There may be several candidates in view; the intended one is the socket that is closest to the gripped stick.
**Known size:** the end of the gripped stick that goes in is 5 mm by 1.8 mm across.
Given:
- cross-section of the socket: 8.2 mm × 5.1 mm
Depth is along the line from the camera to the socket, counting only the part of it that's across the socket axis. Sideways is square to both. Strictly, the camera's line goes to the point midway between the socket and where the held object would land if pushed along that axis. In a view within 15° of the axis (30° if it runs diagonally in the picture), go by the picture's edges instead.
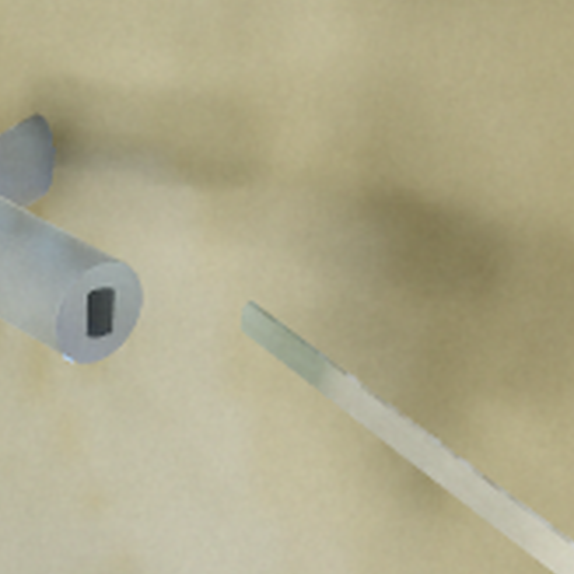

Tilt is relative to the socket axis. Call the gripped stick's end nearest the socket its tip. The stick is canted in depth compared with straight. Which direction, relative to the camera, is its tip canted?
Away from the camera
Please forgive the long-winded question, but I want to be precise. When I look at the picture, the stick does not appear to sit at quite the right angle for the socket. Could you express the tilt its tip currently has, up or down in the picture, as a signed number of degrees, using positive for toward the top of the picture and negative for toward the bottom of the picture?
+7.1°
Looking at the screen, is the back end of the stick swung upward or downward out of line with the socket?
downward
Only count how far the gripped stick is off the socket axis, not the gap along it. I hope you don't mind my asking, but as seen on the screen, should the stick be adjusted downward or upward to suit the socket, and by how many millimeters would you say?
Downward, 10 mm
